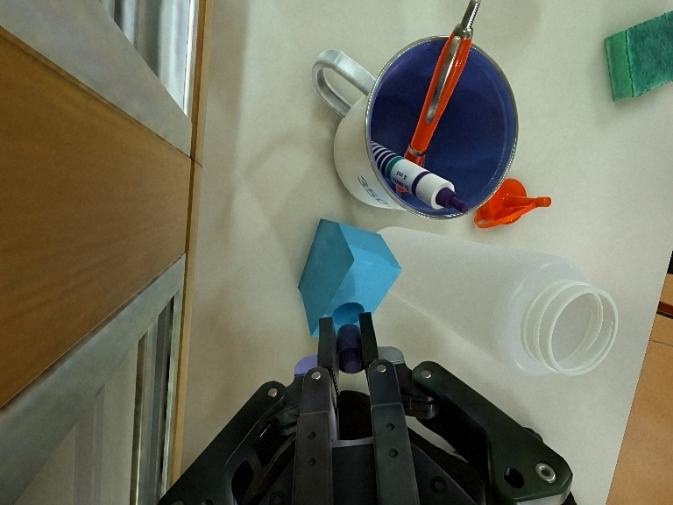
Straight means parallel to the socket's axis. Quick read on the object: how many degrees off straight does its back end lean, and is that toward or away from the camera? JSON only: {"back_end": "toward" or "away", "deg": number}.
{"back_end": "toward", "deg": 16.3}
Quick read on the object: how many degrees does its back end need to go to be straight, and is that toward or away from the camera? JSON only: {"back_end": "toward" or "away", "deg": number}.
{"back_end": "away", "deg": 16.3}
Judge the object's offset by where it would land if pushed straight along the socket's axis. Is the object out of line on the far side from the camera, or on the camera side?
On the far side from the camera, 1.8 mm.
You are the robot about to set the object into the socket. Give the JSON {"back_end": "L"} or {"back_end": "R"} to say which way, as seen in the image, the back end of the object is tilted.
{"back_end": "L"}
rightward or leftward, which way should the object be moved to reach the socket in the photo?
rightward
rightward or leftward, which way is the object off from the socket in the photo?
leftward
